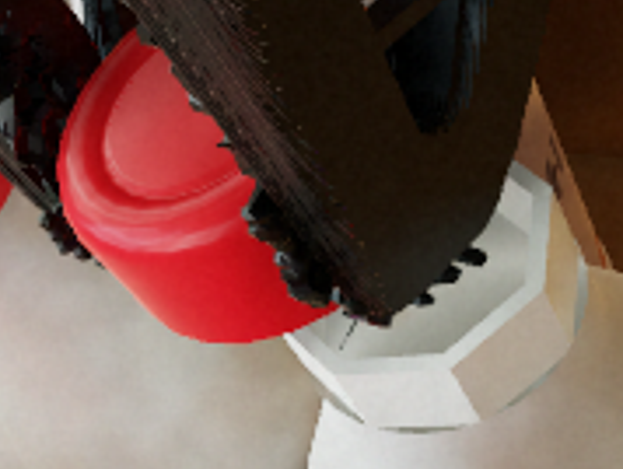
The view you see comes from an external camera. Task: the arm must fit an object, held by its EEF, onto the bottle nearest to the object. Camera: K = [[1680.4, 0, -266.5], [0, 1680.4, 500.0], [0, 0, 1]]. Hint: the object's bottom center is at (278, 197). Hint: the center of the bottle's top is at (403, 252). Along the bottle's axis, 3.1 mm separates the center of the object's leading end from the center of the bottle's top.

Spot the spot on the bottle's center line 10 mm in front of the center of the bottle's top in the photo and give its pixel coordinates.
(368, 192)

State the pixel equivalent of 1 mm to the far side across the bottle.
10.0

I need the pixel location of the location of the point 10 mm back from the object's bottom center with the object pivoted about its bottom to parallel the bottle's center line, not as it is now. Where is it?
(238, 137)

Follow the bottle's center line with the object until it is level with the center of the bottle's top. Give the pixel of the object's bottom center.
(290, 214)

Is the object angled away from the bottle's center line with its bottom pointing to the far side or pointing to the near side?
Near side

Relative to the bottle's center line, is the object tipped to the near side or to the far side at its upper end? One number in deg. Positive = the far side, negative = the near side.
+8.3

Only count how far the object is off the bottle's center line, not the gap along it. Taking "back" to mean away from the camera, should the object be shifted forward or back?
forward

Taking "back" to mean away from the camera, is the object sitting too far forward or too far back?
too far back

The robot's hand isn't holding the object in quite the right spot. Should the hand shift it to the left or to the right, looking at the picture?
It should shift it to the right.

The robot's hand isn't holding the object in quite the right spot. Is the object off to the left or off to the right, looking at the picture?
It's off to the left.

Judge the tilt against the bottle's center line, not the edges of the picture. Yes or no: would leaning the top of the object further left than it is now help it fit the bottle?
no

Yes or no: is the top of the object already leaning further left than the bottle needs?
yes
